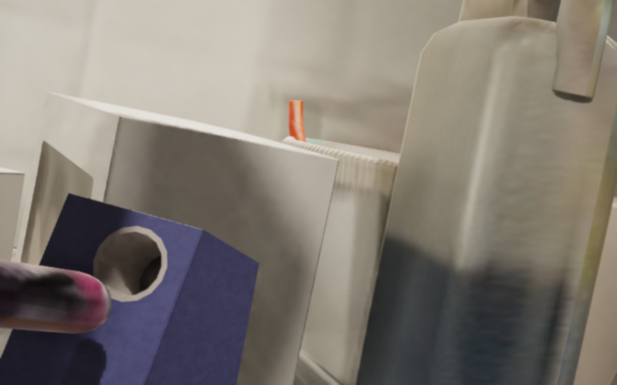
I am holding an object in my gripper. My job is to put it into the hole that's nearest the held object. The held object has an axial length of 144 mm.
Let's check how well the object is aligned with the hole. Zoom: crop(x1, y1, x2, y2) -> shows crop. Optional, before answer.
crop(0, 155, 230, 385)
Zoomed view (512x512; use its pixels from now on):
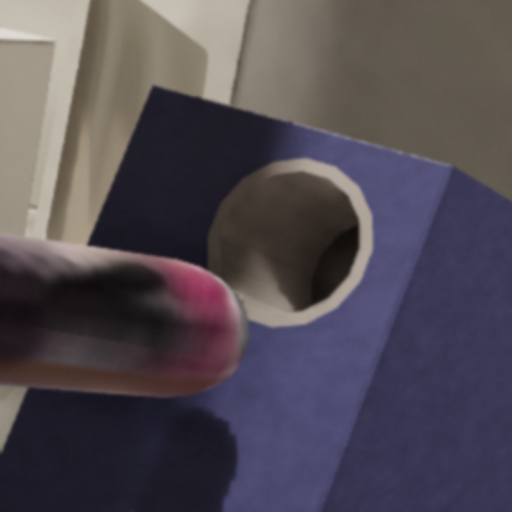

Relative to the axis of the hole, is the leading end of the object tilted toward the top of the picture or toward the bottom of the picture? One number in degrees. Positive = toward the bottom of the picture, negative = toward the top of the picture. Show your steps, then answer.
Leading end at (199, 331)
20 mm back along its center line: (70, 316)
If it were straight, that would be at (78, 280)
The difference has a component of 36.0 px toward the bottom of the picture
At about 10.47 px/mm, that's 36.0 / 10.47 = 3.4 mm
Its rear end leans asin(3.4 / 20) = 10° that way, so its leading end points toward the top of the picture
So: -10

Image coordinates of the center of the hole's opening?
(288, 241)

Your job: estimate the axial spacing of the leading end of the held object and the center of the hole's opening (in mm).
11.4
